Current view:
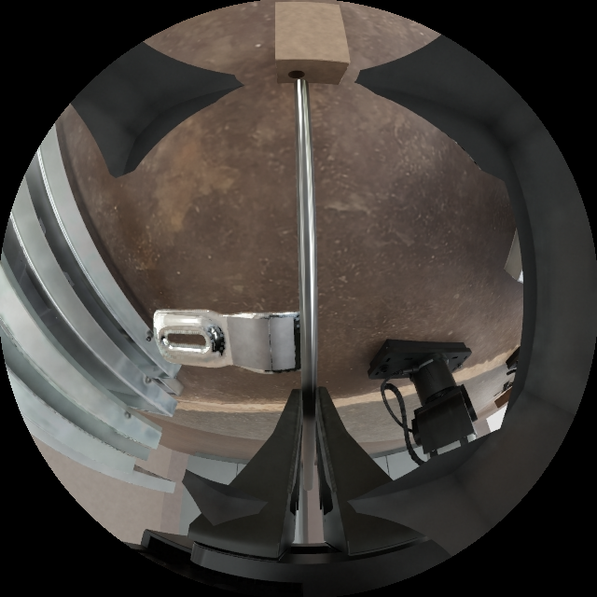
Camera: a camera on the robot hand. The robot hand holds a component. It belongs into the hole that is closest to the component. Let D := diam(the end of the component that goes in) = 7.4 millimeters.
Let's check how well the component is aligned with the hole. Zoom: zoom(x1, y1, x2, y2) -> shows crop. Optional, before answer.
zoom(250, 50, 350, 150)
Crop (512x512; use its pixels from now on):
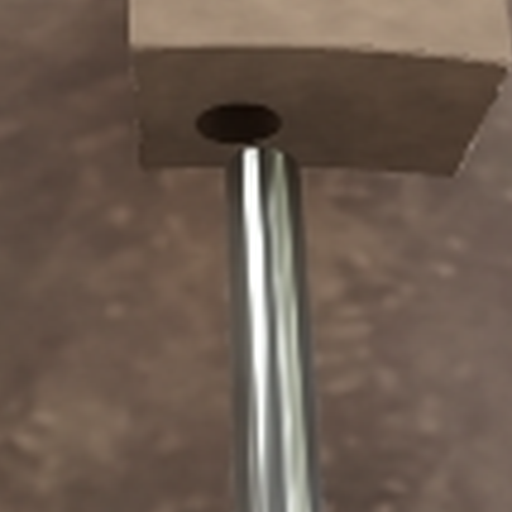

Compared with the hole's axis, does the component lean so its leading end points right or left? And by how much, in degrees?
0°

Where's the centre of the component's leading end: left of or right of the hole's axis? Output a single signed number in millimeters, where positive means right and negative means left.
+2.1

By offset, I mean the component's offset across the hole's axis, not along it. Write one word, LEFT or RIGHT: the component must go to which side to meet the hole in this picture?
LEFT

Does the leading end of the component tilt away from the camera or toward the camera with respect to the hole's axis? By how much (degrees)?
15° away

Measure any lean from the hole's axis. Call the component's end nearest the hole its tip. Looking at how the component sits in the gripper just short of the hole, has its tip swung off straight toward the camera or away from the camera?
Its tip has swung 15° away from the camera.
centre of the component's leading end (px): [261, 164]
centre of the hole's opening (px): [238, 124]
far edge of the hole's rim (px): [240, 144]
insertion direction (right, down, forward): [-0.03, -0.90, -0.44]
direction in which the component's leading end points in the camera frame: [-0.03, -0.98, -0.19]
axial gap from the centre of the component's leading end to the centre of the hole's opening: 7.1 mm
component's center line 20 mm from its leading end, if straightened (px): [269, 317]
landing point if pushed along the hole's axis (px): [259, 115]
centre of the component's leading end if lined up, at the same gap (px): [240, 172]
